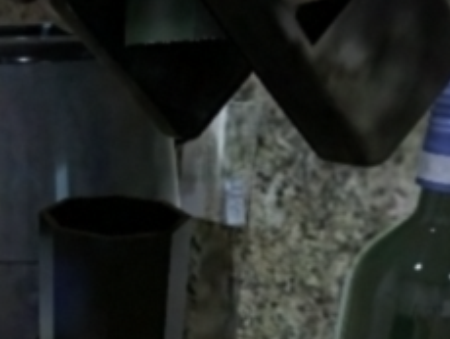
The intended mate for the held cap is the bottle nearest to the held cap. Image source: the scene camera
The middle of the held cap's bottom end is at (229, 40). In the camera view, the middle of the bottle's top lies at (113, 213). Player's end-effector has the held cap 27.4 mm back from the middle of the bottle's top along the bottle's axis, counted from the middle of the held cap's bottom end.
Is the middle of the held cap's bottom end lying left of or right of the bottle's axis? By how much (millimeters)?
16.0 mm right

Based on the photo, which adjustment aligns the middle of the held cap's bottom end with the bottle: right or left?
Left

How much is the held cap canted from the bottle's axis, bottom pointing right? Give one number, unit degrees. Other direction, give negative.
1.0

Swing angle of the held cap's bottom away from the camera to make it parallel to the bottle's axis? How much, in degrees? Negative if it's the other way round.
3.2

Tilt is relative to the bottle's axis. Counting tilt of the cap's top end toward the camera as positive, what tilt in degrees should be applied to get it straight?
3.2°
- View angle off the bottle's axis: 72.1°
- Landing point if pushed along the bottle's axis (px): (212, 212)
